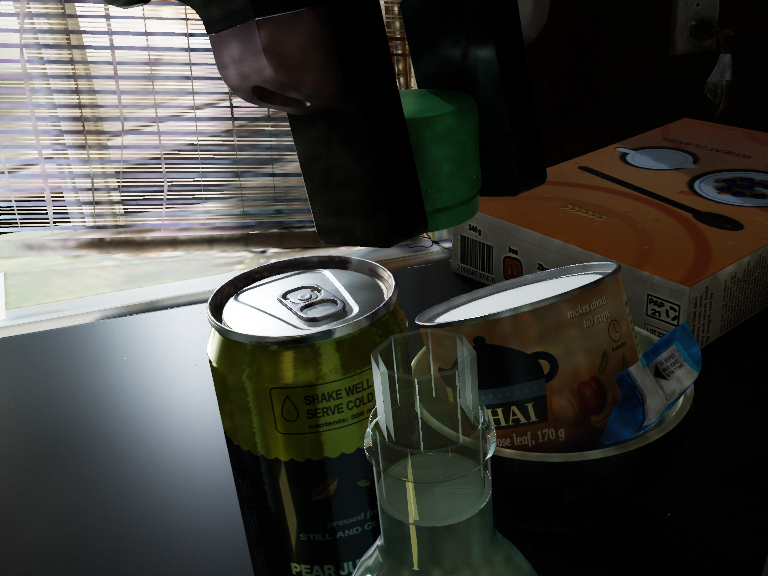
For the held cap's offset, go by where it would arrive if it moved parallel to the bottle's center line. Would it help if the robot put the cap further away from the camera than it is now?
No

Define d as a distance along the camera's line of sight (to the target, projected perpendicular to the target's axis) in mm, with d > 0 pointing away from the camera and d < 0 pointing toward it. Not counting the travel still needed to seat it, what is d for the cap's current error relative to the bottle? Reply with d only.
6.0
